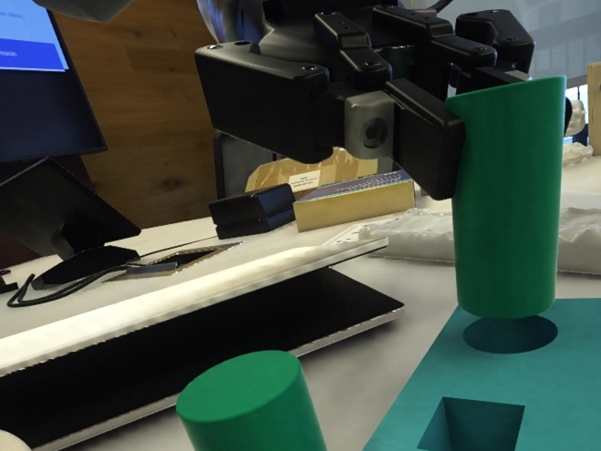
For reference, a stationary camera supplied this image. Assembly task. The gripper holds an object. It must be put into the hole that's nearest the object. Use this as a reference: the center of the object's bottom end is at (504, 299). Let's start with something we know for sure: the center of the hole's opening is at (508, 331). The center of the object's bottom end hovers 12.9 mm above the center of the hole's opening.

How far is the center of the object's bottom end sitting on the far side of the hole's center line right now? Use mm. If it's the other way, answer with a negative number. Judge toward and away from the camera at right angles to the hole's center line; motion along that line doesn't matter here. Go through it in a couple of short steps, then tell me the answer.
Leading end at (504, 299), hole at (508, 331)
Gap along the axis ≈ 12.9 mm
Pushed straight in, it lands at (507, 336)
Its miss has a component of 4.4 px nearer to the camera
Scale that way ≈ 1.41 px/mm
Offset = 4.4 / 1.41 = 3.1 mm
So: -3.1
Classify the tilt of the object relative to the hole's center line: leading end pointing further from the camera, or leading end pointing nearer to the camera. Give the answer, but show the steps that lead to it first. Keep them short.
If it were straight, the object would be seen about 67° from end-on
It's seen about 66° from end-on
Its top leans 67 - 66 = 1° nearer to the camera, so its leading end points further from the camera
So: Further
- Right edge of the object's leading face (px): (554, 297)
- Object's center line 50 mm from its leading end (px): (503, 123)
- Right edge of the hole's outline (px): (557, 328)
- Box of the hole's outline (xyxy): [462, 313, 558, 353]
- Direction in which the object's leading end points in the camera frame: [0.16, 0.89, 0.42]
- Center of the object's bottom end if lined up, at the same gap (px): (505, 295)
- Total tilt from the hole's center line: 4 degrees
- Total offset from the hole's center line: 3.2 mm
